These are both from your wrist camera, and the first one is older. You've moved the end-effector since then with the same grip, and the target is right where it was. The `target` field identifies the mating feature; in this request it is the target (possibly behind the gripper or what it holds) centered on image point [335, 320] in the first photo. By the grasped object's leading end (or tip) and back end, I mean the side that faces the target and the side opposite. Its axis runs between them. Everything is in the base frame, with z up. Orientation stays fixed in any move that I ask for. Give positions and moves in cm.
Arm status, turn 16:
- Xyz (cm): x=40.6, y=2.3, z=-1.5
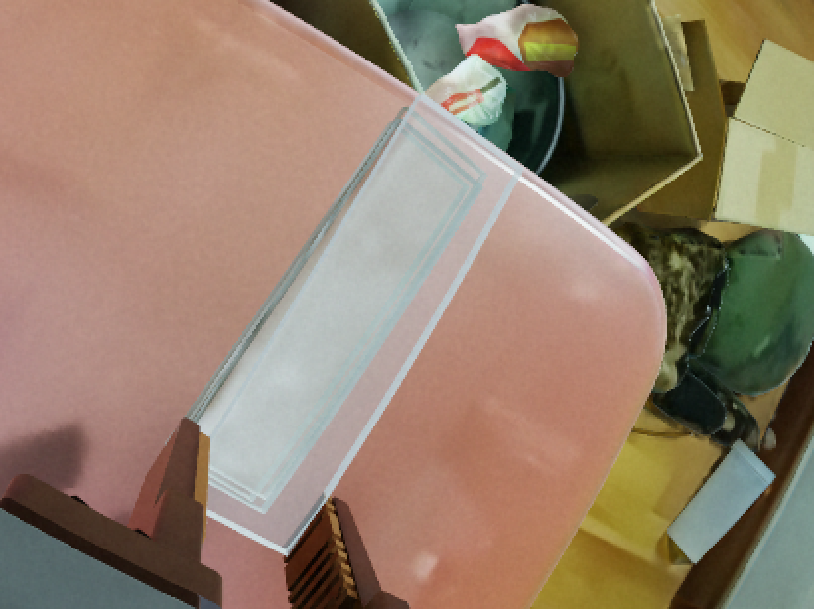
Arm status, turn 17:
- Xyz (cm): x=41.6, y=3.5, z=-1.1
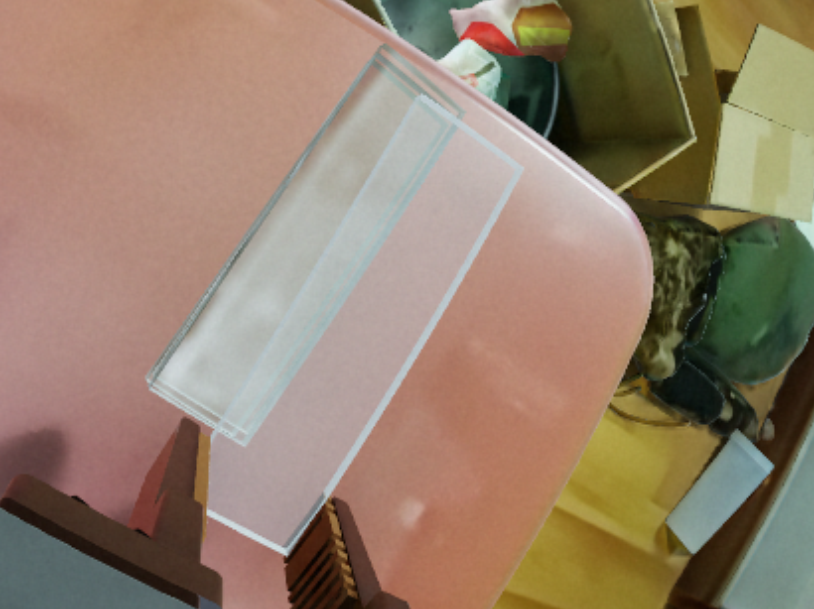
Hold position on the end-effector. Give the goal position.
x=41.6, y=3.5, z=-1.1
